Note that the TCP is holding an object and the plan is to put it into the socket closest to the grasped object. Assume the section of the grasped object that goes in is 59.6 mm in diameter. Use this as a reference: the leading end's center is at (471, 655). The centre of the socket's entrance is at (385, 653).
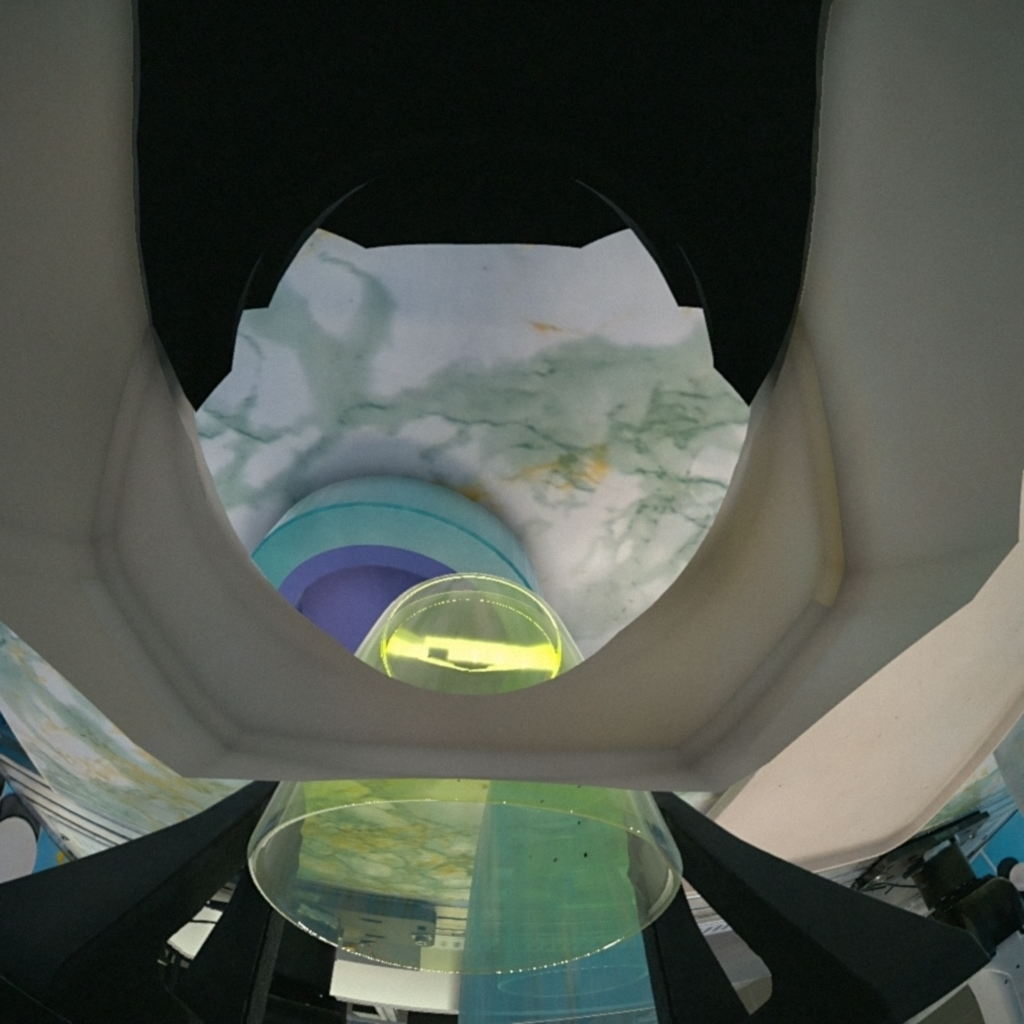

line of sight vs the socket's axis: 42.2°
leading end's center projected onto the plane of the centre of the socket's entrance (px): (471, 645)
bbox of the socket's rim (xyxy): [288, 565, 487, 722]

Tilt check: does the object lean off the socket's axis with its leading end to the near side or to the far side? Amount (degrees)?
far side, 4.5°

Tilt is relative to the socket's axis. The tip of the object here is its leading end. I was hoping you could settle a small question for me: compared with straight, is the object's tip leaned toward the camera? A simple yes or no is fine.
No

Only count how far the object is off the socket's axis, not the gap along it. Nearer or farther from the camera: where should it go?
farther

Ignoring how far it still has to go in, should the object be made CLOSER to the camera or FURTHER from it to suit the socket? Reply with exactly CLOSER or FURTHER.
FURTHER
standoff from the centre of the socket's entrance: 4 mm
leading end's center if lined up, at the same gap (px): (382, 663)
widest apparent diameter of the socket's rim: 204 px
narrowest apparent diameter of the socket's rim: 151 px
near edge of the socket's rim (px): (395, 567)
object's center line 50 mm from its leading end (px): (465, 793)

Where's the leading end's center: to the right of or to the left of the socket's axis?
right
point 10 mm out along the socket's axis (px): (379, 675)
